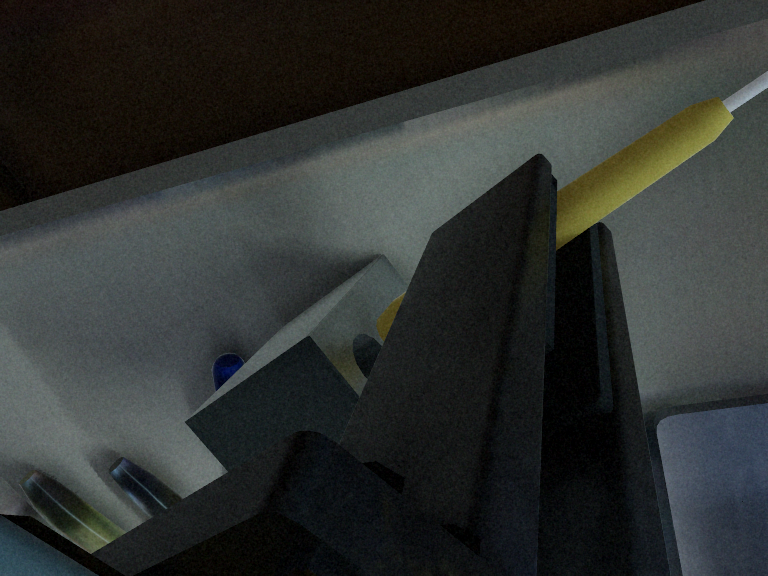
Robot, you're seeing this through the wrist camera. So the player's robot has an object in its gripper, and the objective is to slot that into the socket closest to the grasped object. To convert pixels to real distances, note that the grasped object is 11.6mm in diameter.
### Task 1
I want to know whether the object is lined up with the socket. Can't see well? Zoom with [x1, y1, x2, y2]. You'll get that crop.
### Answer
[310, 270, 440, 400]
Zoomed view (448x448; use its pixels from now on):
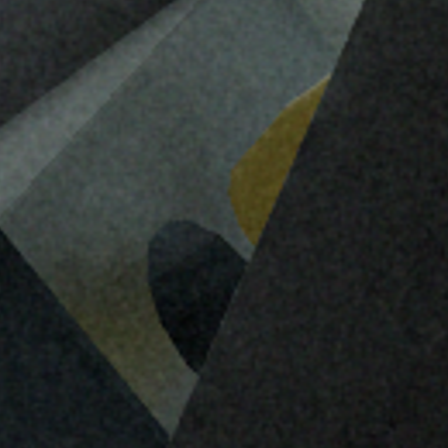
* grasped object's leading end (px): (258, 225)
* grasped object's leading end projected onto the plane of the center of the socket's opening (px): (215, 252)
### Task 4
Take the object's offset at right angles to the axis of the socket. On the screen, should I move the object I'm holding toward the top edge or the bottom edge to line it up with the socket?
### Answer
bottom
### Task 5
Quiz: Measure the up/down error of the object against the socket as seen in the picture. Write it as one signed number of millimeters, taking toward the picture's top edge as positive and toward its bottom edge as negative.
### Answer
+3.7 mm
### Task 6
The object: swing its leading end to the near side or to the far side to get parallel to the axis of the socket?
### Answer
near side
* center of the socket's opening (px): (220, 312)
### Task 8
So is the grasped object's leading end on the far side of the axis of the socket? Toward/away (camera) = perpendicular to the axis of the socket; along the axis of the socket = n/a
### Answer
yes
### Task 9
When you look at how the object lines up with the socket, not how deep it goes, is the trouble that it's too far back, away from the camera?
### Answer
Yes
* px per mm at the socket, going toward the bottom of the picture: 14.4
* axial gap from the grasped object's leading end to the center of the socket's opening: 4.2 mm
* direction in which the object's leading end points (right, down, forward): [-0.67, 0.49, 0.55]
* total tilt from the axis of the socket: 7°
